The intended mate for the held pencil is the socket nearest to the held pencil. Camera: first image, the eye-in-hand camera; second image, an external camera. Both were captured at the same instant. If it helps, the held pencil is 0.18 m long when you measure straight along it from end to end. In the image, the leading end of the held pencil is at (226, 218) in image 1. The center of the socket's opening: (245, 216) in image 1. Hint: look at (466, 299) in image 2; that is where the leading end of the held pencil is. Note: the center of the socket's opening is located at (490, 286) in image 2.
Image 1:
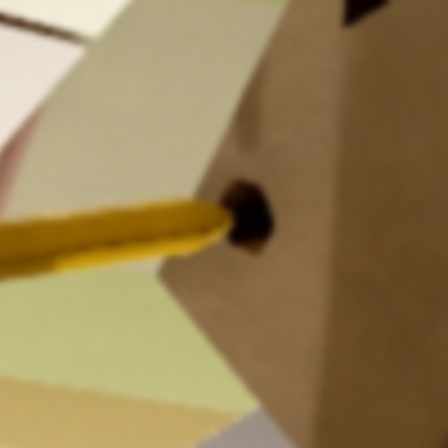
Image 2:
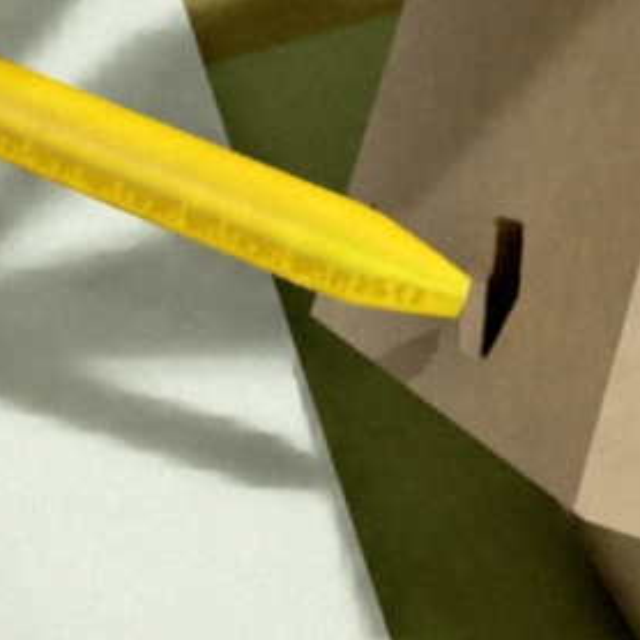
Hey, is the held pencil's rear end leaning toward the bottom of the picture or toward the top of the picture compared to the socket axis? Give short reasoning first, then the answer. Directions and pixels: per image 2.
Leading end at (466, 299)
30 mm back along its center line: (80, 141)
If it were straight, that would be at (66, 168)
The difference has a component of 30.2 px toward the top of the picture
At about 13.79 px/mm, that's 30.2 / 13.79 = 2.2 mm
Its rear end leans asin(2.2 / 30) = 4° that way, so its leading end points toward the bottom of the picture
Answer: Up

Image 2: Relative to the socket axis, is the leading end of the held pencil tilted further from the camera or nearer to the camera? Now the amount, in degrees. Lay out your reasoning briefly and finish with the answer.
If it were straight, the held pencil would be seen about 71° from end-on
It's seen about 79° from end-on
Its rear end leans 79 - 71 = 8° further from the camera, so its leading end points nearer to the camera
Answer: Nearer, 8°

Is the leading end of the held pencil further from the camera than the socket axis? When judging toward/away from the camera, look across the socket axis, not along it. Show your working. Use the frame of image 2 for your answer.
Image 2: leading end at (466, 299), socket at (490, 286)
Image 1: leading end at (226, 218), socket at (245, 216)
Let g be the gap along the axis, d the offset away from image 2's camera, and s the offset downward in image 2
s ≈ 1.4 mm
In image 2 it looks 1.3 mm out along the axis: 0.94 g + 0.34 d = 1.3
In image 1 it looks 2.7 mm out along the axis: 0.73 g - 0.51 d + 0.45 s = 2.7
Solving: g = 1.9 mm, d = -1.4 mm
Answer: No
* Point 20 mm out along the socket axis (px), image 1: (136, 236)
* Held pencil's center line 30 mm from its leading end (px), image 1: (76, 239)
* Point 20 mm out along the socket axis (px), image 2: (228, 200)
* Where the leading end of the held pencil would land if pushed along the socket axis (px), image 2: (491, 308)
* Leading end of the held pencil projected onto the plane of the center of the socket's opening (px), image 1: (236, 216)

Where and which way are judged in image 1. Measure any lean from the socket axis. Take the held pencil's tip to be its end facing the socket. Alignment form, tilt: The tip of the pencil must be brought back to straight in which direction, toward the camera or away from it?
The tip must be brought back 8° toward the camera.

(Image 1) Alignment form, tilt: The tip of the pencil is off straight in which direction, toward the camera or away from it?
The tip is off straight by 8° away from the camera.

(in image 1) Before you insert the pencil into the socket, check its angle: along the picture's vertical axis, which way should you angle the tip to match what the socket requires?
Up

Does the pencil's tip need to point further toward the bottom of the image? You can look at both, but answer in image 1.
No
